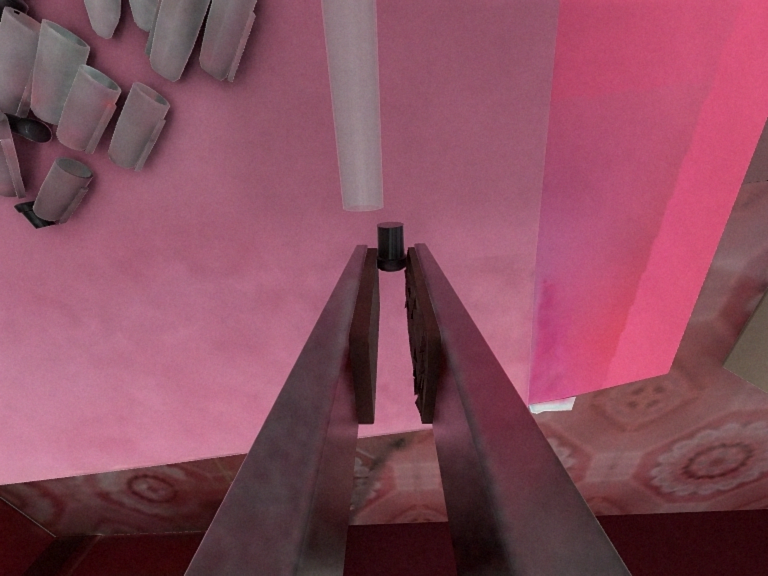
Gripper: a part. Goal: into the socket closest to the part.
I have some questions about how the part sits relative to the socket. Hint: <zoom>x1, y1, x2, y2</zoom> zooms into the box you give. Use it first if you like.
<zoom>310, 150, 460, 300</zoom>
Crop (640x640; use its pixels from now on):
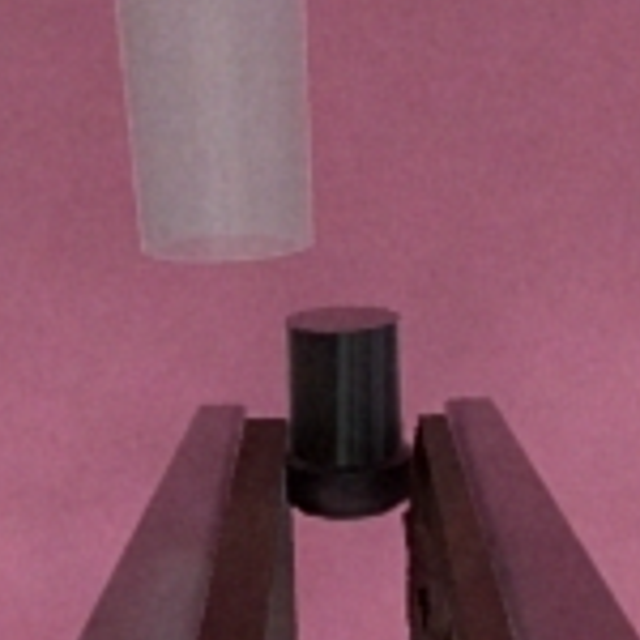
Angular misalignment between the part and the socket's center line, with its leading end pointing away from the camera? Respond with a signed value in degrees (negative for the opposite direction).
1
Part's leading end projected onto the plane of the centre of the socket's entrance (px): [339, 231]
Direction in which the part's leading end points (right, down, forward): [-0.05, -0.89, -0.45]
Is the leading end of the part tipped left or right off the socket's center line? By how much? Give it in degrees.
0°
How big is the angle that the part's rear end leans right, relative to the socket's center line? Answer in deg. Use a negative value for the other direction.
0
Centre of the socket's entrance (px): [227, 246]
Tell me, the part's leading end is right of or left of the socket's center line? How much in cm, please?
0.6 cm right
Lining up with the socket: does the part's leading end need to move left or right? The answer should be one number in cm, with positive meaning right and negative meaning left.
-0.6
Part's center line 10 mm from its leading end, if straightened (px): [345, 472]
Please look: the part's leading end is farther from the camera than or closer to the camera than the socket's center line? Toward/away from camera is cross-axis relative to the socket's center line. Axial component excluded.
Farther
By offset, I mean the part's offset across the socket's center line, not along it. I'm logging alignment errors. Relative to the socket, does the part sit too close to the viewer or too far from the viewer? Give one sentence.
It sits too far from the viewer.
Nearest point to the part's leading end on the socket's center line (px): [234, 336]
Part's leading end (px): [341, 317]
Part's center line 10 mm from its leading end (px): [347, 473]
